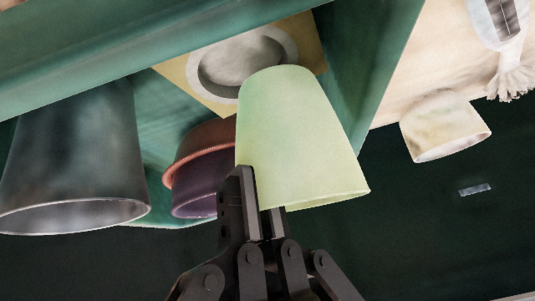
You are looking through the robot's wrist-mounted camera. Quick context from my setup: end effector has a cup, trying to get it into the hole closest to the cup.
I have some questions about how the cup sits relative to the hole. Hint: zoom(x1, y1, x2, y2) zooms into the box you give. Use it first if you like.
zoom(180, 0, 450, 270)
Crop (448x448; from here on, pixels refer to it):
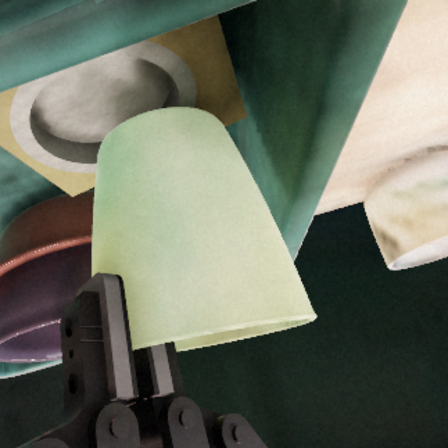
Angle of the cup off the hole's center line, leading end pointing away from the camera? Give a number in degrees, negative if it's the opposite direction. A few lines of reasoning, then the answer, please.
If it were straight, the cup would be seen about 55° from end-on
It's seen about 60° from end-on
Its tail end leans 60 - 55 = 5° away from the camera, so its leading end points towards the camera
=> -5
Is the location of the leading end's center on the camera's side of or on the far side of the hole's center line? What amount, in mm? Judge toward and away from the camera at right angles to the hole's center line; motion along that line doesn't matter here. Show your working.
Leading end at [160, 144], hole at [106, 118]
Gap along the axis ≈ 7.7 mm
Pushed straight in, it lands at [156, 130]
Its miss has a component of 26.0 px away from the camera
Scale that way ≈ 1.58 px/mm
Offset = 26.0 / 1.58 = 16.5 mm
=> Far side, 16.5 mm
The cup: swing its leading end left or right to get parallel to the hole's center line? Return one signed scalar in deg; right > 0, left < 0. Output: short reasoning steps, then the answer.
Leading end at [160, 144]
50 mm back along its center line: [185, 257]
If it were straight, that would be at [194, 252]
The difference has a component of 10.1 px left
At about 2.64 px/mm, that's 10.1 / 2.64 = 3.8 mm
Its tail end leans asin(3.8 / 50) = 4° that way, so its leading end points right
=> -4
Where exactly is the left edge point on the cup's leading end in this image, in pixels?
[99, 158]
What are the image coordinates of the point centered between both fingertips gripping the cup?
[113, 306]
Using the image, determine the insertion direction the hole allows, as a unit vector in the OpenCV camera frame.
[-0.24, -0.90, 0.37]
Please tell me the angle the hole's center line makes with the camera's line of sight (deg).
50 deg
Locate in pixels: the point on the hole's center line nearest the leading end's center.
[110, 133]
